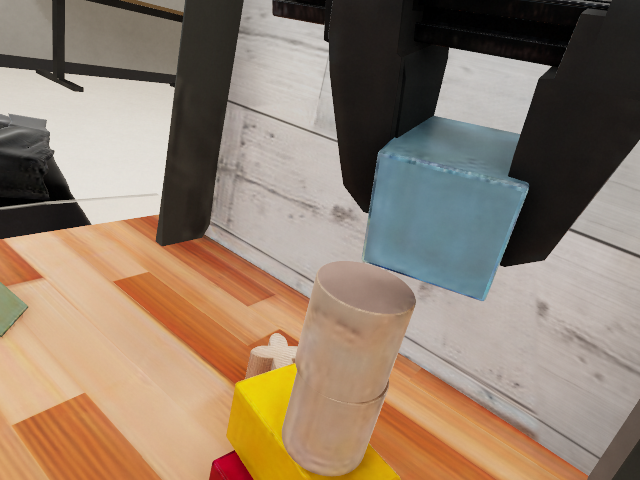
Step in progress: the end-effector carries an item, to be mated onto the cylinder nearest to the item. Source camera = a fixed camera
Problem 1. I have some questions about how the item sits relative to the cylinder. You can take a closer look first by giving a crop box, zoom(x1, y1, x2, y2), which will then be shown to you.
zoom(260, 90, 640, 470)
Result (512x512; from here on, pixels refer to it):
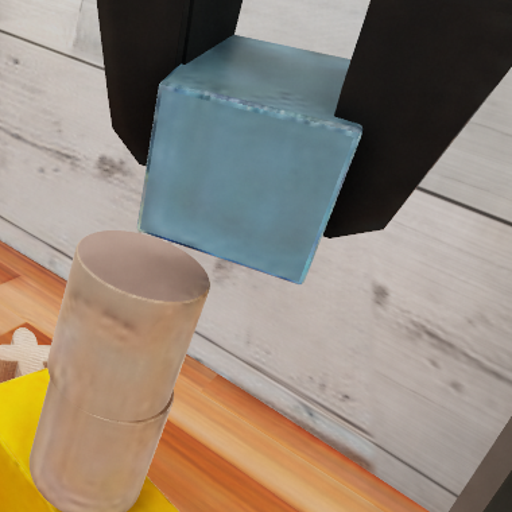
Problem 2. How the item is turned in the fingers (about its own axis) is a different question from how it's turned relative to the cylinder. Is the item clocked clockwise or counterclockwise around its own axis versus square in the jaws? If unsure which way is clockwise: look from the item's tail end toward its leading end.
counterclockwise
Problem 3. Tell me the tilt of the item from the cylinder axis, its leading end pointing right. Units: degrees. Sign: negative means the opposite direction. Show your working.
Leading end at (236, 215)
20 mm back along its center line: (262, 118)
If it were straight, that would be at (273, 113)
The difference has a component of 10.6 px left
At about 6.01 px/mm, that's 10.6 / 6.01 = 1.8 mm
Its tail end leans asin(1.8 / 20) = 5° that way, so its leading end points right
=> 5
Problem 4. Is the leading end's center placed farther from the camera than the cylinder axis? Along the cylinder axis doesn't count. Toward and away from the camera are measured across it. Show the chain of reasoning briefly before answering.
Leading end at (236, 215), cylinder at (143, 262)
Gap along the axis ≈ 18.0 mm
Pushed straight on, it lands at (207, 295)
Its miss has a component of 10.1 px closer to the camera
Scale that way ≈ 2.23 px/mm
Offset = 10.1 / 2.23 = 4.5 mm
=> no
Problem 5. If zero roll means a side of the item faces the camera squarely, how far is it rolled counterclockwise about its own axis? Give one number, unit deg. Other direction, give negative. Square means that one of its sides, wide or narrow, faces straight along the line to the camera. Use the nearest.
-6
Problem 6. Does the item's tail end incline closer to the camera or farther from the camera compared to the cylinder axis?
closer
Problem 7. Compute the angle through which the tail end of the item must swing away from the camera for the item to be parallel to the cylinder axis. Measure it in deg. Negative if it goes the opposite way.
13
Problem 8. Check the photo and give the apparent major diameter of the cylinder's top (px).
141
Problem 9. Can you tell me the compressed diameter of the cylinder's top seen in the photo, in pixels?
63
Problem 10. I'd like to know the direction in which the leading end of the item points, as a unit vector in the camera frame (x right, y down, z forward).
[-0.07, 0.82, 0.56]
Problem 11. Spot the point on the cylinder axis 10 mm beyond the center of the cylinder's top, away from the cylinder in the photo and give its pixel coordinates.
(156, 220)
